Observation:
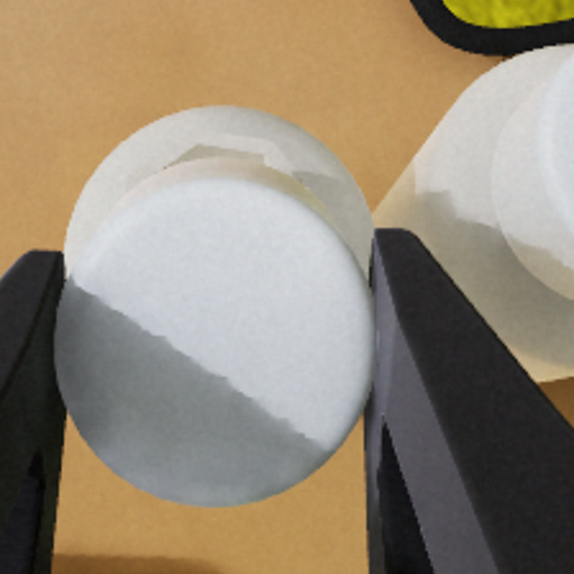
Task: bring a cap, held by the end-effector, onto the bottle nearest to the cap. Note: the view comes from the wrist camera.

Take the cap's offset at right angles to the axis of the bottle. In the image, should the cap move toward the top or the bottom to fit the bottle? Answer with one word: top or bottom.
top
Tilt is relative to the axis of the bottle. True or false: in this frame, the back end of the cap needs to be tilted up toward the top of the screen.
True
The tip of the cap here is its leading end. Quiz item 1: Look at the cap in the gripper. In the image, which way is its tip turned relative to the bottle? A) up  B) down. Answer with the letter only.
A
